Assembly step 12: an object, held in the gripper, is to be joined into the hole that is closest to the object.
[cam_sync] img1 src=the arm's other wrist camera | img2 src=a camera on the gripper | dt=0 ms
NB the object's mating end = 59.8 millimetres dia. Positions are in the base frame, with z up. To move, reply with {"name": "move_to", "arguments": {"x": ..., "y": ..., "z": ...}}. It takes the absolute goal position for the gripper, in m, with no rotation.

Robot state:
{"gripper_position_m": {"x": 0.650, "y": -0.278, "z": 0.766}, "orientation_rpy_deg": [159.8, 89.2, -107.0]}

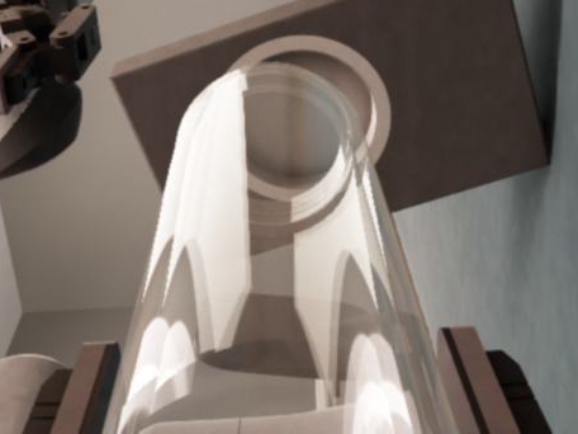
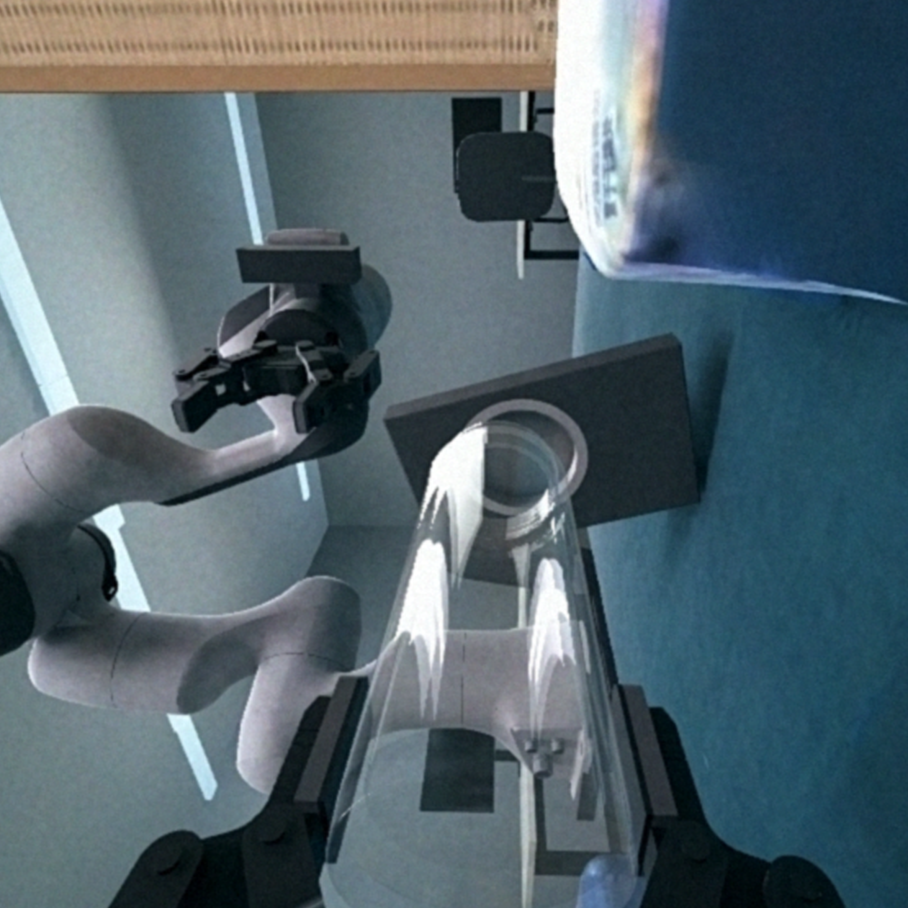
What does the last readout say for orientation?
[159.8, 89.2, -107.0]
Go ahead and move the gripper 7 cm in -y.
{"name": "move_to", "arguments": {"x": 0.650, "y": -0.348, "z": 0.766}}
